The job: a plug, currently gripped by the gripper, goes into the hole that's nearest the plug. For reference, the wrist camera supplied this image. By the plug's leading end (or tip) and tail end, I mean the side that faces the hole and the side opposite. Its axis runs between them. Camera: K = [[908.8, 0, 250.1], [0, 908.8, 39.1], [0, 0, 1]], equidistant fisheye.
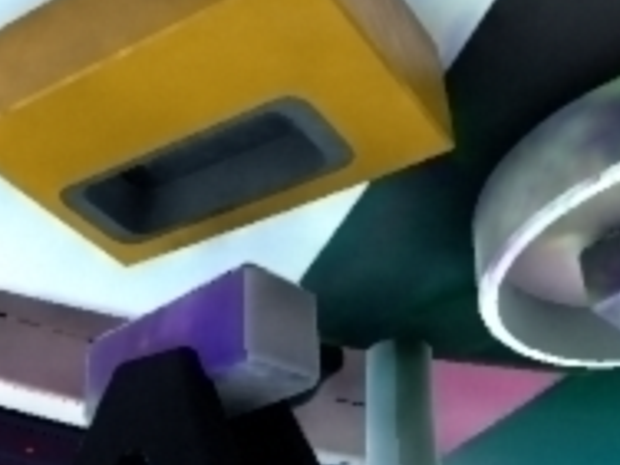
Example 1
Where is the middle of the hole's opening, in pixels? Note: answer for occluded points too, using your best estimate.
[200, 179]
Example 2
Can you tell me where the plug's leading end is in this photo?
[195, 313]
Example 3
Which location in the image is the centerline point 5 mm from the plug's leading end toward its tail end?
[195, 343]
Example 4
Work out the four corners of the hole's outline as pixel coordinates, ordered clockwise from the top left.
[75, 191], [278, 106], [334, 164], [137, 238]
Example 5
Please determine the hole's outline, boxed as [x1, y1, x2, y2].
[75, 106, 334, 238]
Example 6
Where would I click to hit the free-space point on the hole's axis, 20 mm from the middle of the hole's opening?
[193, 290]
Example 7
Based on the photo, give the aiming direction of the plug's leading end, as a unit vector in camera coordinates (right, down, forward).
[-0.03, -0.72, 0.69]
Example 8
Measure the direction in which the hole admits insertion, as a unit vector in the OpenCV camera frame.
[0.02, -0.70, 0.71]
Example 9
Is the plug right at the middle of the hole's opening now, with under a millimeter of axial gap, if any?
no
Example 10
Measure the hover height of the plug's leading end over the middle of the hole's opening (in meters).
0.0192 m
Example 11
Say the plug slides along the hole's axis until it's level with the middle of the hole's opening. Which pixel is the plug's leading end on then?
[201, 210]
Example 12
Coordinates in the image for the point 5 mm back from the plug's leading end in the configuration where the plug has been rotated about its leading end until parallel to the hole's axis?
[193, 342]
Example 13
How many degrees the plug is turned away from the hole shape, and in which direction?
11° counterclockwise
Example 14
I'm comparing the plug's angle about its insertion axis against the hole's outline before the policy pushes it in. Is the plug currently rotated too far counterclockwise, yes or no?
Yes.
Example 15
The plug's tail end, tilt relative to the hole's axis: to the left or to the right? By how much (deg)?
right, 3°
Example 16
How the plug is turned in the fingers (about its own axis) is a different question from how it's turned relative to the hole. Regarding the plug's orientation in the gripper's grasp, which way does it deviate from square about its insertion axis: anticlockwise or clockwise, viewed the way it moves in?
Anticlockwise
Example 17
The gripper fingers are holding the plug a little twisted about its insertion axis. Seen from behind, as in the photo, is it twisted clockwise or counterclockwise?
Counterclockwise
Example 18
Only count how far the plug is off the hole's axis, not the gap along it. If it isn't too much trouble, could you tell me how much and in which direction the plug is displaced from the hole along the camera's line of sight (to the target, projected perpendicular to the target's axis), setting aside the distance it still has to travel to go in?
8.6 mm away from the camera
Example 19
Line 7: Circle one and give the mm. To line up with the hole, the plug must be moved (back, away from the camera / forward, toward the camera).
Forward, toward the camera, 8.6 mm
